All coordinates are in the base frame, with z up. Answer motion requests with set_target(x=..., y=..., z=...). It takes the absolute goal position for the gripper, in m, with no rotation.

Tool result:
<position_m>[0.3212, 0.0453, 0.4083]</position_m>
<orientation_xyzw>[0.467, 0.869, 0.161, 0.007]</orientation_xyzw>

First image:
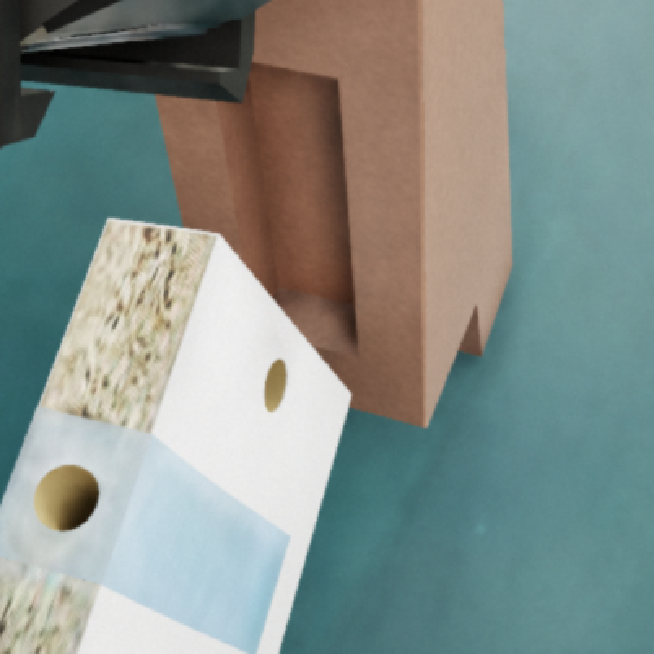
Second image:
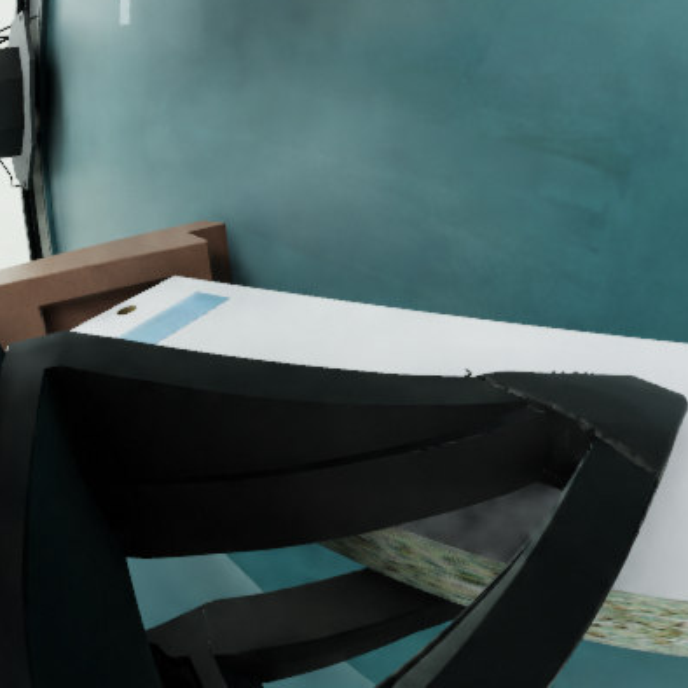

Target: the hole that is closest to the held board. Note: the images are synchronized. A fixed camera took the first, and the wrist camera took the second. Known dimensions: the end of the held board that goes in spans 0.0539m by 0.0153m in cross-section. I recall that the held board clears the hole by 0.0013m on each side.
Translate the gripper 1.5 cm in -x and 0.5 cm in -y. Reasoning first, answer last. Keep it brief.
Now at [0.3212, 0.0453, 0.4083]
Move by [-0.0150, -0.0050, 0.0000]
x: 0.3212 - 0.0150 = 0.3062
y: 0.0453 - 0.0050 = 0.0403
z: 0.4083 + 0.0000 = 0.4083
So: set_target(x=0.3062, y=0.0403, z=0.4083)
